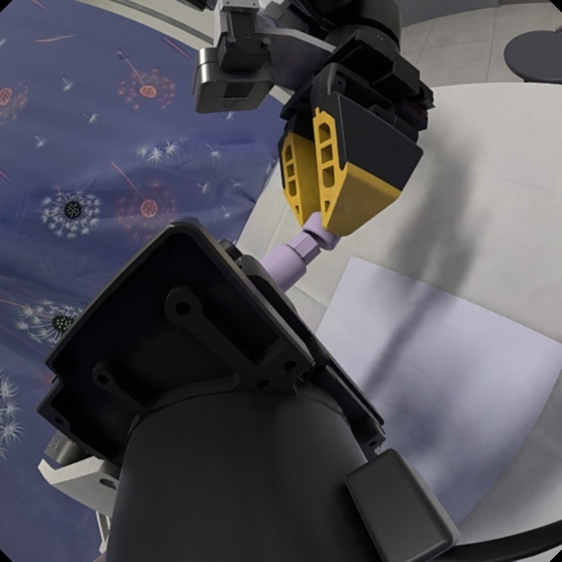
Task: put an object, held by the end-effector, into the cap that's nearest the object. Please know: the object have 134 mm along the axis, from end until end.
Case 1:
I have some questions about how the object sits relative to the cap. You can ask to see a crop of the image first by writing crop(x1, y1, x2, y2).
crop(240, 200, 360, 320)
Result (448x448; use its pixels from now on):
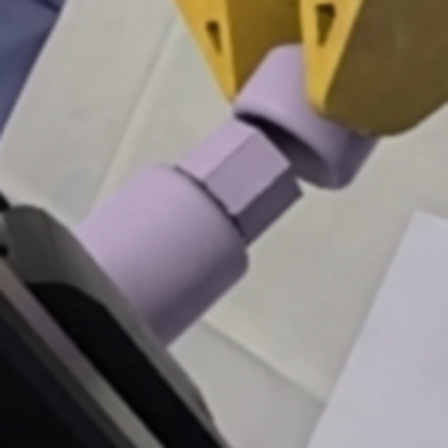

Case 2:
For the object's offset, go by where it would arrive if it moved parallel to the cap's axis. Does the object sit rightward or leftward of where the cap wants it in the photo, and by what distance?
Leftward, 2.1 mm

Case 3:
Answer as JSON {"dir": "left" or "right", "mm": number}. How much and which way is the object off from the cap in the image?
{"dir": "left", "mm": 2.1}

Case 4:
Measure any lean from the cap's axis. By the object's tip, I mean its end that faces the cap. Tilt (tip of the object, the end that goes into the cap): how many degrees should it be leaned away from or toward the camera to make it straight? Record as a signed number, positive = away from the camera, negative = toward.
-5°

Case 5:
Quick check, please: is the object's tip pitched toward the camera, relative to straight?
No

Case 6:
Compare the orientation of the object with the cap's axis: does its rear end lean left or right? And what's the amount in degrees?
Left, 12 degrees

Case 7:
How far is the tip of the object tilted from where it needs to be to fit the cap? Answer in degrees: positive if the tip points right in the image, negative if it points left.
+12°
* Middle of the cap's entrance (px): [286, 151]
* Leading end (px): [262, 161]
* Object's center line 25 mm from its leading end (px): [140, 272]
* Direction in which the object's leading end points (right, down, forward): [0.72, -0.67, 0.18]
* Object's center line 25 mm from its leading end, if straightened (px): [165, 297]
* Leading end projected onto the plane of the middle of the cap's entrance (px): [275, 141]
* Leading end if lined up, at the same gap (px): [273, 170]
